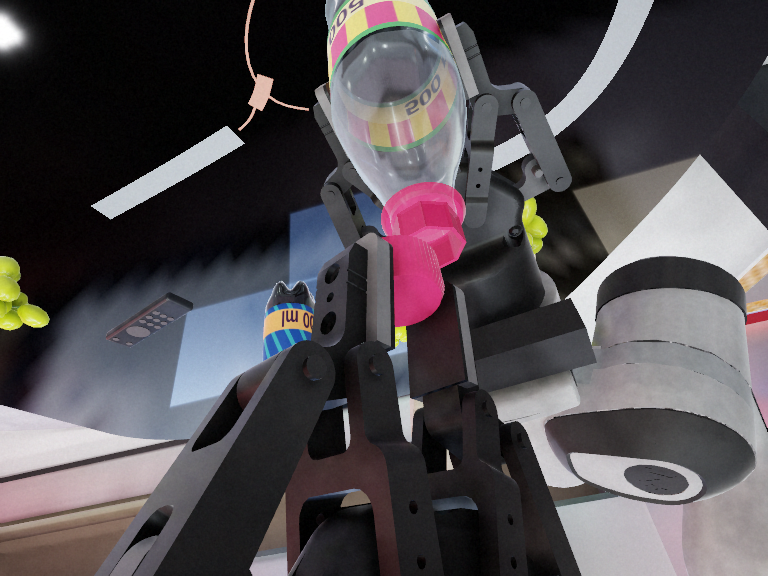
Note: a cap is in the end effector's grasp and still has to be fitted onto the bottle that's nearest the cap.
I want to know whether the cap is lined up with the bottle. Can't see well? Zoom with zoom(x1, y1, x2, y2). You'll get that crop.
zoom(290, 160, 520, 390)
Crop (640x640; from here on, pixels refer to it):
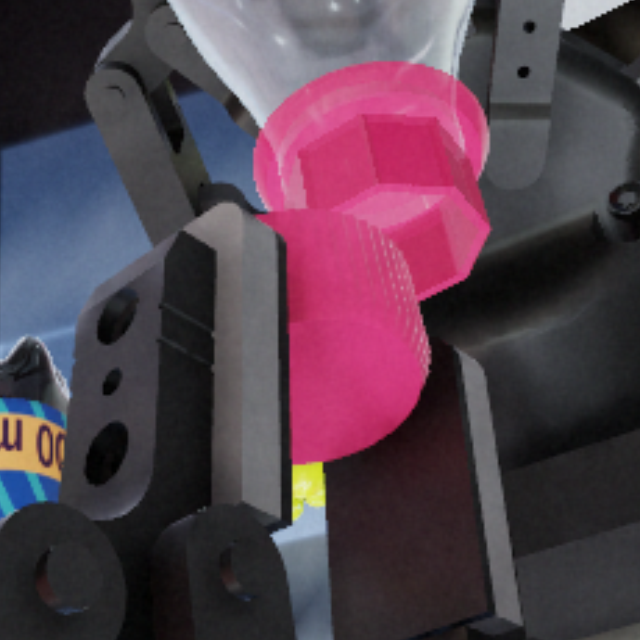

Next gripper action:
Tilt the cap's back end 4° away from the camera, pivoting on its leading end. Shift the cap 14 mm right. Then guide it straight on.

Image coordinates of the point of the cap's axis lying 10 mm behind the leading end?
[300, 358]

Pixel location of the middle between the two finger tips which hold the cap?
[306, 360]

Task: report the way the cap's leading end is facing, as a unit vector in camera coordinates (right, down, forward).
[-0.11, -0.76, 0.64]

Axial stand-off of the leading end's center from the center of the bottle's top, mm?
4 mm

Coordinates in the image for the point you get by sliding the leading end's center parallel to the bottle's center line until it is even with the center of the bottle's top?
[285, 272]

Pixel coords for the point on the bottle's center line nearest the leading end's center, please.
[398, 276]
